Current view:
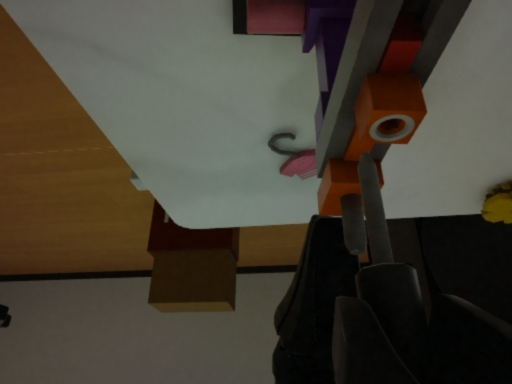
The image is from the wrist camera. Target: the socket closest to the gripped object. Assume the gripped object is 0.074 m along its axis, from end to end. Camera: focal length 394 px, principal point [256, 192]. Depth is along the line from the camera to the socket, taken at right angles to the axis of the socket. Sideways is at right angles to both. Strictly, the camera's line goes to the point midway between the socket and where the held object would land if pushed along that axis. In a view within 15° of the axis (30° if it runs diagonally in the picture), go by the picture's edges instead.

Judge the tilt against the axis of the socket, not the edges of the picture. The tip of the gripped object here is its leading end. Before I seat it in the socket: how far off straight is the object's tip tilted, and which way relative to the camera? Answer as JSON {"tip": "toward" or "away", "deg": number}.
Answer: {"tip": "toward", "deg": 4}
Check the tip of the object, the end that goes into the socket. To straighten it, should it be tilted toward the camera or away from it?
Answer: Away from it
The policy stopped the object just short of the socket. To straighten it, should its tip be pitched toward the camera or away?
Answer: Its tip should be pitched away from the camera.
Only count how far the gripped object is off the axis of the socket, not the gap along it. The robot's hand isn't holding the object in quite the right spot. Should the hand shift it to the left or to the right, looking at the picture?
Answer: It should shift it to the right.
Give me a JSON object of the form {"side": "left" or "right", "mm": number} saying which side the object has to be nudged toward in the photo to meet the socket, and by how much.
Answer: {"side": "right", "mm": 10.1}
